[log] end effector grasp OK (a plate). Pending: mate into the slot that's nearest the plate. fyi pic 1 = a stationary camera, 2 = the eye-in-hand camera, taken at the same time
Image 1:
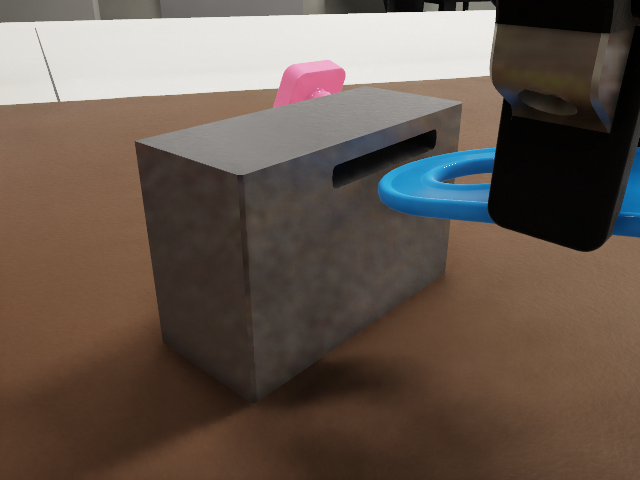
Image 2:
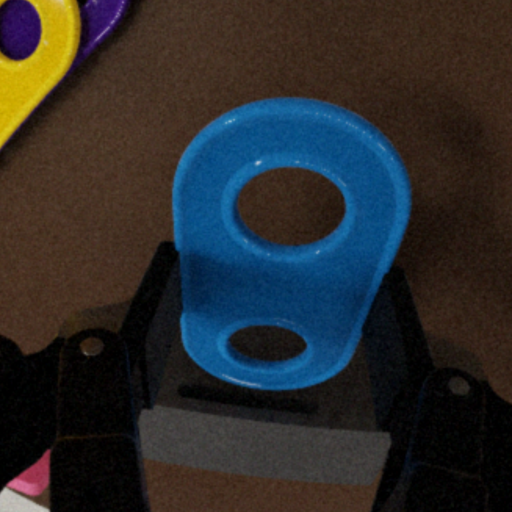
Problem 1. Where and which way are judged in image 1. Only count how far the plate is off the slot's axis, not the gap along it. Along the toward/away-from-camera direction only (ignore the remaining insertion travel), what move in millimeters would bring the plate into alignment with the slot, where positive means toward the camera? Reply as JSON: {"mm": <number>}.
{"mm": -2.0}

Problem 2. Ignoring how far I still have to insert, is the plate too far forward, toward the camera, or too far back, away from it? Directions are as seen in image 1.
It's too far forward.

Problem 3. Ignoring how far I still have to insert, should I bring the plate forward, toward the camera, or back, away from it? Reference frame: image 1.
I should bring it back.

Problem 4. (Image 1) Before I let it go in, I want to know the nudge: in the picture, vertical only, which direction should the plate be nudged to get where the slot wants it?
Up

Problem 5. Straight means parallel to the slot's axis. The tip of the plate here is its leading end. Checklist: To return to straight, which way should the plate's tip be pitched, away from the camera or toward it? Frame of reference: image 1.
The tip should be pitched 3° toward the camera.

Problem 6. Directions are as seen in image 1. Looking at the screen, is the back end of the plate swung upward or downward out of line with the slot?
upward
